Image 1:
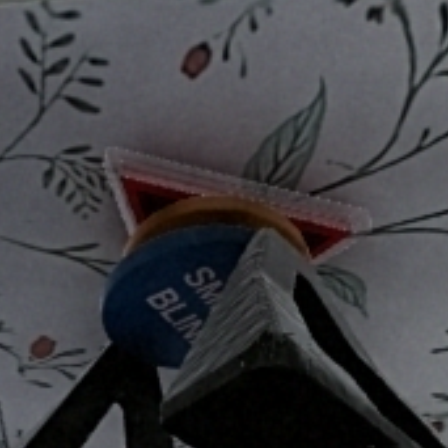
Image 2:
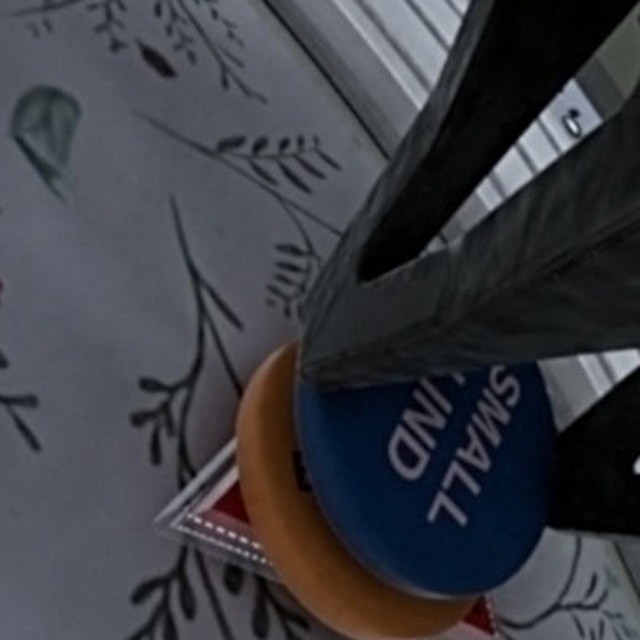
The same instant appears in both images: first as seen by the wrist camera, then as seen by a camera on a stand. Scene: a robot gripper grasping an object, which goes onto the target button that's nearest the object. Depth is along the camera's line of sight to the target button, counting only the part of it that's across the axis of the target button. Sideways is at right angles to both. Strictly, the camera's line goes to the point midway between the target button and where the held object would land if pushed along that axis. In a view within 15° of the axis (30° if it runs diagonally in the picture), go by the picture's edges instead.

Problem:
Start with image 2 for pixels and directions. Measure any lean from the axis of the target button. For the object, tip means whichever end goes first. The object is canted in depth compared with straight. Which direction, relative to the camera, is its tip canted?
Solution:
Away from the camera

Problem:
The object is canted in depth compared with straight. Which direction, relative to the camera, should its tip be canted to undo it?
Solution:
Toward the camera

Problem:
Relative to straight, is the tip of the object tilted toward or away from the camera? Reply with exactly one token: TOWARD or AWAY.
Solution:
AWAY

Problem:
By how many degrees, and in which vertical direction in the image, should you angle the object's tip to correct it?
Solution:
8.8° down

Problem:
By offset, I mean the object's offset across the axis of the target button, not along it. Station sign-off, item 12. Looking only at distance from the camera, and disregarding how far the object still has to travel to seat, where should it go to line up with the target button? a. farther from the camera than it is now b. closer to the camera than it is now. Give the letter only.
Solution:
b

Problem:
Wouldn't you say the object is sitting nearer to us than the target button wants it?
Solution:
No

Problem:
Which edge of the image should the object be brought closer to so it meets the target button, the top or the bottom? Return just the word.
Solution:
bottom

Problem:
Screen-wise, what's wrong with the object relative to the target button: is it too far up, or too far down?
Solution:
It's too far up on the screen.

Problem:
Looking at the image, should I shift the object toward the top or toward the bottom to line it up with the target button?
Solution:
Shift it toward the bottom of the image.
